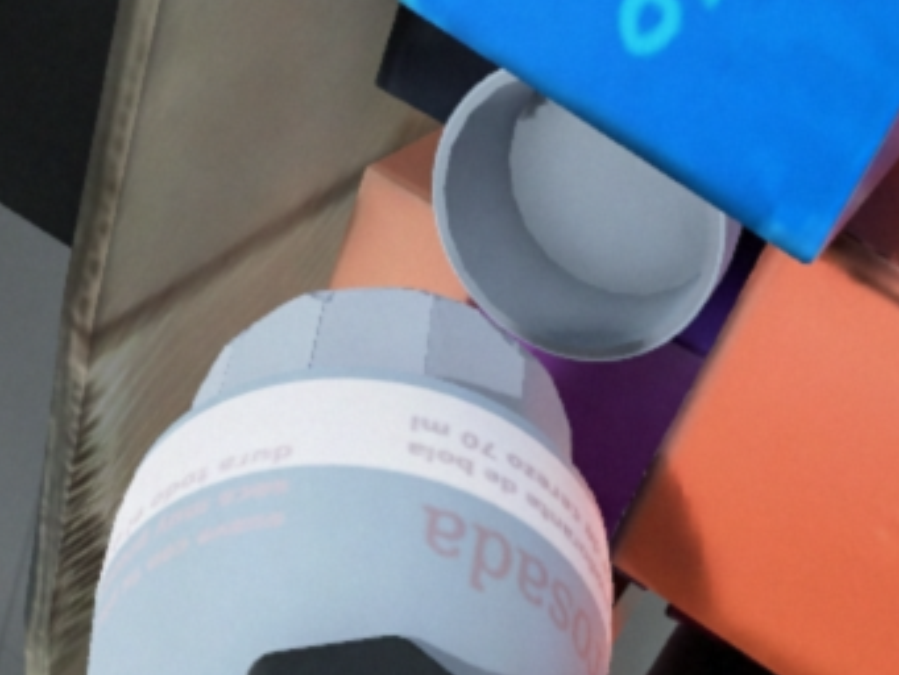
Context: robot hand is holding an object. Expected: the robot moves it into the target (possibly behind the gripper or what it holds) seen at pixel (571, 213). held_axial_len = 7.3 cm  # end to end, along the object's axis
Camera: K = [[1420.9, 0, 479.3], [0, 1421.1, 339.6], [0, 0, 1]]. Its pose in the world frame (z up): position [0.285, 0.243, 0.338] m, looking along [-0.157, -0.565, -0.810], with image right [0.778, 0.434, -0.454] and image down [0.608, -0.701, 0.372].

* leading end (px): [382, 436]
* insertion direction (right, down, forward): [0.45, -0.37, 0.81]
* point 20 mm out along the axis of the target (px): [519, 252]
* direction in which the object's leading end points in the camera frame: [0.04, -0.59, 0.81]
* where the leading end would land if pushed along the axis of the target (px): [608, 247]
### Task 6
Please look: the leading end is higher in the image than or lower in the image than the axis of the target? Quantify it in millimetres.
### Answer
lower, 4.7 mm
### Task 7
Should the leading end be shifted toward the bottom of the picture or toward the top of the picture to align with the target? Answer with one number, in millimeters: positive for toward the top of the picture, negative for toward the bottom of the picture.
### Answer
4.7
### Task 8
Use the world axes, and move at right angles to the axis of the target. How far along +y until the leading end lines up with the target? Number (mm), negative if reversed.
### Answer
0.7
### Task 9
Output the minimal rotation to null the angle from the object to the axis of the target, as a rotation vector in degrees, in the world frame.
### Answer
[2, -27, 0]
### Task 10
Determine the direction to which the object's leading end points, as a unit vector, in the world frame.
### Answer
[-0.46, -0.03, -0.89]
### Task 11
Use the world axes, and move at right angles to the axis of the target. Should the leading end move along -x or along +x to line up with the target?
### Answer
-x
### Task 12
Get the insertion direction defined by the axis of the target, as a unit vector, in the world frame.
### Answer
[0.00, 0.00, -1.00]
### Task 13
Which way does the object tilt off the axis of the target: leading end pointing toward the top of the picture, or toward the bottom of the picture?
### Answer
up
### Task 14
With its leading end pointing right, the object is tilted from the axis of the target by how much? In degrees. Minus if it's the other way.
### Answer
-24
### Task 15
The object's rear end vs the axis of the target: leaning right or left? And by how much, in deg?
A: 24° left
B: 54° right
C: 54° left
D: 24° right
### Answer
D
